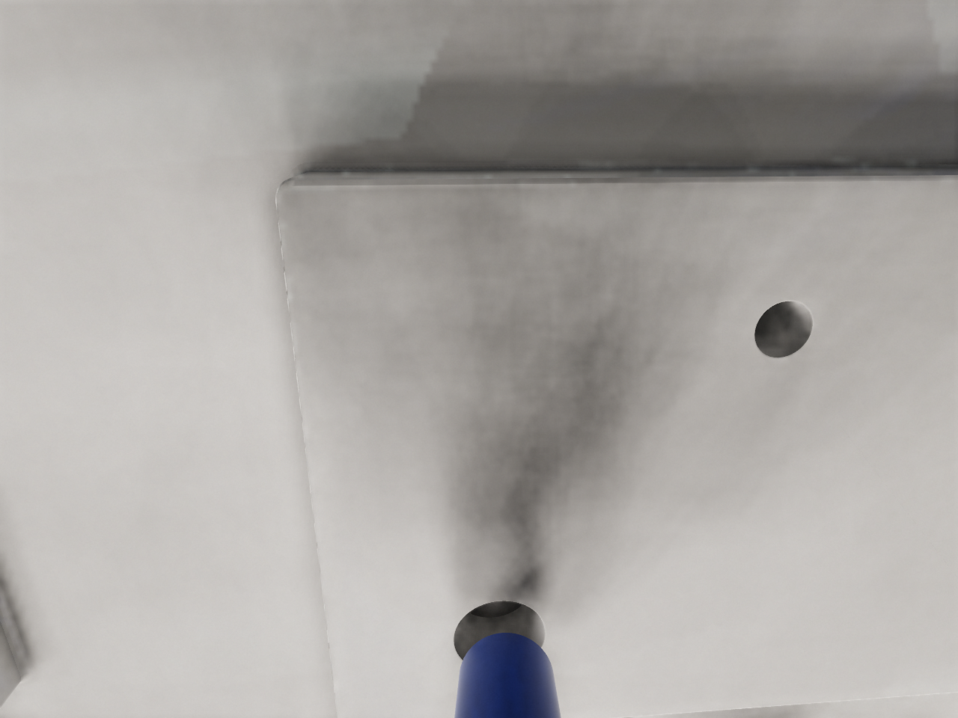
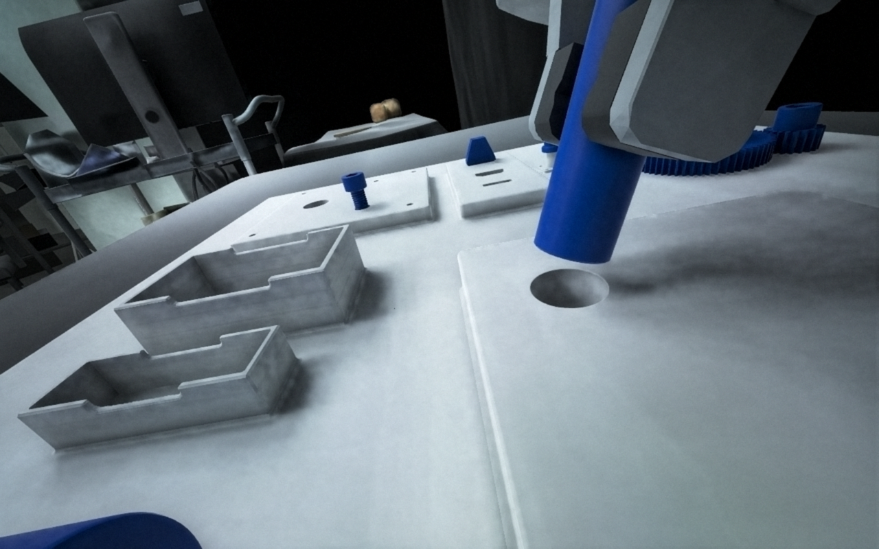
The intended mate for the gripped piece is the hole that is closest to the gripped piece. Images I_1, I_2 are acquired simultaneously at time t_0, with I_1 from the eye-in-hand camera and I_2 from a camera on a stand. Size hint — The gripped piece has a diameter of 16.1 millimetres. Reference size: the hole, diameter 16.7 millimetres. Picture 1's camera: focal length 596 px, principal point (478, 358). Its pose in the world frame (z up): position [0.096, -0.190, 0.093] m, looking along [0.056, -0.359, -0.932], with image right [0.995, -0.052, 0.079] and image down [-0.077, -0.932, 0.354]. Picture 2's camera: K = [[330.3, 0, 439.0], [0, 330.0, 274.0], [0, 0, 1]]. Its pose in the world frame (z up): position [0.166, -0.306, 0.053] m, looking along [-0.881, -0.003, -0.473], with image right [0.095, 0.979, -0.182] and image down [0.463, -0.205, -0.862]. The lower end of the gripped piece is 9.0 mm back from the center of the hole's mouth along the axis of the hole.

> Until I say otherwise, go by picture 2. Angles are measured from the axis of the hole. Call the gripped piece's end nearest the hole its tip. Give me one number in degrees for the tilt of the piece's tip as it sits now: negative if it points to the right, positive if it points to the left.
+15°

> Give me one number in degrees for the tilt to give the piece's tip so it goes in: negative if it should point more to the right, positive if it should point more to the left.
-15°

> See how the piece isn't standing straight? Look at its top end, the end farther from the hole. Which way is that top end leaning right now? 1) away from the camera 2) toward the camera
1

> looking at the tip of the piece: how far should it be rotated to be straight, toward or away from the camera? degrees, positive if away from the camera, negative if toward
+13°

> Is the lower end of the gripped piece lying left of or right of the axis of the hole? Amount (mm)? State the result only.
0.4 mm right
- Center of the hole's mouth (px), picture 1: (499, 637)
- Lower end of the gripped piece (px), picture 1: (506, 677)
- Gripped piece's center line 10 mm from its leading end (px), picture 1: (507, 714)
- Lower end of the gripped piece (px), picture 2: (570, 251)
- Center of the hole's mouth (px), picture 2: (568, 286)
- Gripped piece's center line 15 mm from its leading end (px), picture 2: (591, 181)
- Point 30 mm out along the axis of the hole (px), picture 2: (568, 152)
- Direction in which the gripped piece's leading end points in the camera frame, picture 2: [-0.14, 0.92, 0.37]
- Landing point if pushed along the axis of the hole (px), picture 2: (570, 286)
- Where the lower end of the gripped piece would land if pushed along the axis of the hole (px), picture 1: (500, 636)

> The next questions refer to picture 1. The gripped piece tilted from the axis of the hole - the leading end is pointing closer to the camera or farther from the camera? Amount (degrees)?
20 degrees farther

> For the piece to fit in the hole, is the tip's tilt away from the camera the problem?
Yes
